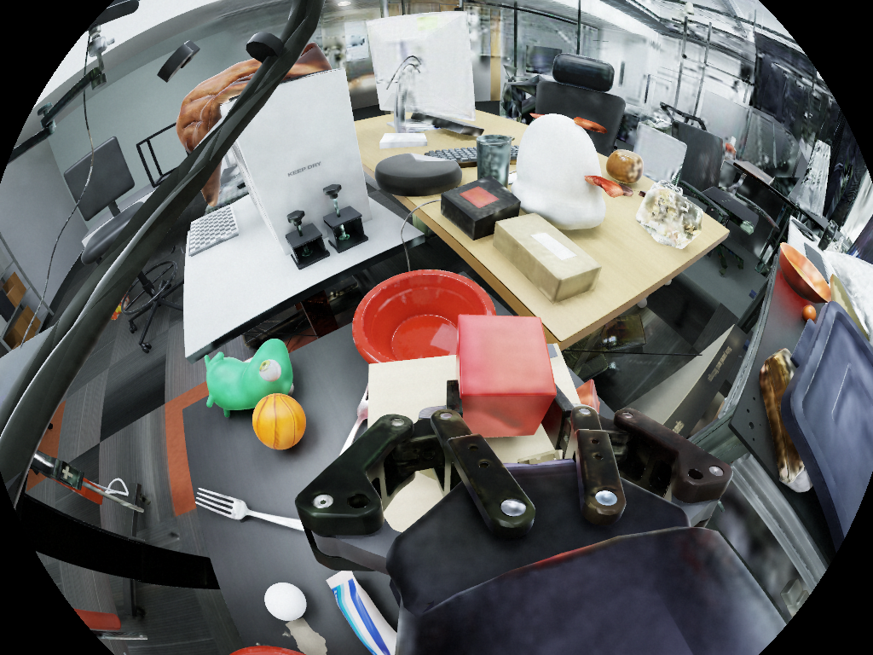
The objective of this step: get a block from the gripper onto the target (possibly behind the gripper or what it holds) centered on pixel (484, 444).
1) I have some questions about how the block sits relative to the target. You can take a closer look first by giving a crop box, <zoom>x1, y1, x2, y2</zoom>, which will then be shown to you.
<zoom>330, 210, 730, 610</zoom>
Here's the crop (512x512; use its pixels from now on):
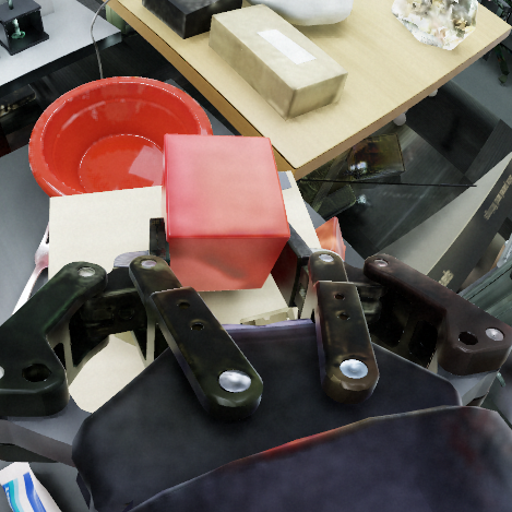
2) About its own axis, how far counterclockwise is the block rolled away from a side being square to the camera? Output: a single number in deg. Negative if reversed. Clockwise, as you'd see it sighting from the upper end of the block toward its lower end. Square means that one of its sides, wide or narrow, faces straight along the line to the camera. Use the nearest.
16
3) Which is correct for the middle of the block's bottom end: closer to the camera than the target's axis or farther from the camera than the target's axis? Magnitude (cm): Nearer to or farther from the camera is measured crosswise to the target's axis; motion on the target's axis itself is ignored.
2.36 cm farther
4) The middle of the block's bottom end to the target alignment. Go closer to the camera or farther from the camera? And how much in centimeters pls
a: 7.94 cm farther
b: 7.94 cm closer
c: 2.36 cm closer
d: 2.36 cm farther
c
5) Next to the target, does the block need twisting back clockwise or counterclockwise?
counterclockwise
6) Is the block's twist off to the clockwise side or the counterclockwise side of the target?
clockwise
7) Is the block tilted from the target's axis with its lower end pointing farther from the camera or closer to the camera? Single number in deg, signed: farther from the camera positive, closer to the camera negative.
3
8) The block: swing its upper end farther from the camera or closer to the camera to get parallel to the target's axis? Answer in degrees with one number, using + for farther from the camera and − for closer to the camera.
3
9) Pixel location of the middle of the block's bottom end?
[209, 244]
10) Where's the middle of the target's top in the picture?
[197, 300]
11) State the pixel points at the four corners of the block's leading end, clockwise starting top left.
[160, 203], [249, 200], [262, 289], [162, 293]
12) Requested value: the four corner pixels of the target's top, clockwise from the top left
[49, 196], [291, 168], [371, 405], [53, 463]
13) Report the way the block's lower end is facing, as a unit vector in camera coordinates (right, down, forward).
[0.05, 0.62, 0.78]
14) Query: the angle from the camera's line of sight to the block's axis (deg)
26
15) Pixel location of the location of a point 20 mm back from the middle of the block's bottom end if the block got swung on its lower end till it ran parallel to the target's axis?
[214, 223]
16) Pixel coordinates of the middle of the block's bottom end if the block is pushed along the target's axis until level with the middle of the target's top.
[206, 258]
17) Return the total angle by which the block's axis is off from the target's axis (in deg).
3
